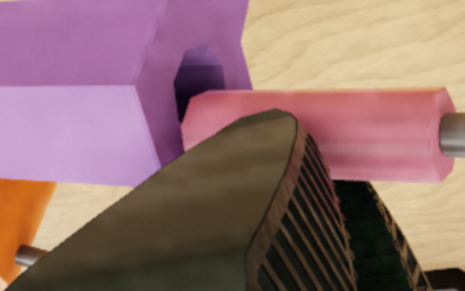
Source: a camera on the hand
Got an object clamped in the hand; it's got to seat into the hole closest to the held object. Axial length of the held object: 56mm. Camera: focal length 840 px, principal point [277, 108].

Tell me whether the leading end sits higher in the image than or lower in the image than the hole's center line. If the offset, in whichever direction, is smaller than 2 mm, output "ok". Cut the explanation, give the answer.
lower
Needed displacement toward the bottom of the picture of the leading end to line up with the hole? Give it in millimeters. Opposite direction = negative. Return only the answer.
-6.3
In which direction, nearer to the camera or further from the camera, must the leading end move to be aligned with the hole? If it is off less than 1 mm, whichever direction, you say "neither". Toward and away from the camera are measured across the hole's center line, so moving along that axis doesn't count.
further
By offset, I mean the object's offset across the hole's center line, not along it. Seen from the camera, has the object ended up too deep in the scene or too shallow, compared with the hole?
Too shallow
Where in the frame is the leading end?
[203, 132]
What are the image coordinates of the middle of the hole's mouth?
[201, 91]
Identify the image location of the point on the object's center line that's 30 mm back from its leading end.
[387, 134]
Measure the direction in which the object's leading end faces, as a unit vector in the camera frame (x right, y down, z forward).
[-0.88, 0.00, 0.48]
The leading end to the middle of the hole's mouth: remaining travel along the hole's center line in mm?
1.7 mm
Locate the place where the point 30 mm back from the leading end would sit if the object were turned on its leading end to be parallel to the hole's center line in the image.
[387, 136]
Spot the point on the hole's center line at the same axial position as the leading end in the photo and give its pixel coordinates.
[210, 91]
